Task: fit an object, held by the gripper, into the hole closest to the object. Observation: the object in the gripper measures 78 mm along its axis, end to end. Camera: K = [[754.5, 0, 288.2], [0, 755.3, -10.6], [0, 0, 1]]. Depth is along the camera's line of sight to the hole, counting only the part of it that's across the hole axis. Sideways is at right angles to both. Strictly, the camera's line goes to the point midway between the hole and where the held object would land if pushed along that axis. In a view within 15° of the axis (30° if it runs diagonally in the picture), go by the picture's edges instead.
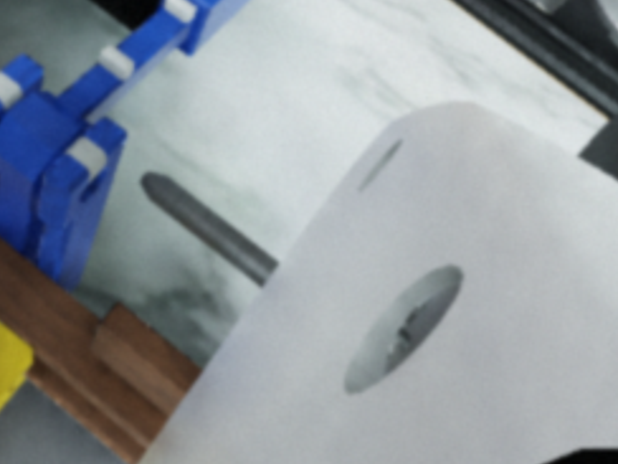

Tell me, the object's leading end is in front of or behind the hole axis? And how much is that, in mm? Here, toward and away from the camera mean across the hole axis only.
Hard to tell from this view: probably between 8.0 mm in front and 3.0 mm behind. A closer look or another angle would help.
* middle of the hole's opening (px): (92, 185)
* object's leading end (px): (143, 176)
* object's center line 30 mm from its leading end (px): (259, 266)
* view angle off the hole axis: 78°
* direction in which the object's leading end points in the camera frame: [-0.81, -0.57, 0.16]
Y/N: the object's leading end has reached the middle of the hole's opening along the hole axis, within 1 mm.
no
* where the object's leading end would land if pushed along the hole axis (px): (114, 153)
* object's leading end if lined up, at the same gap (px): (121, 208)
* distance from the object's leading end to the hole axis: 8.7 mm
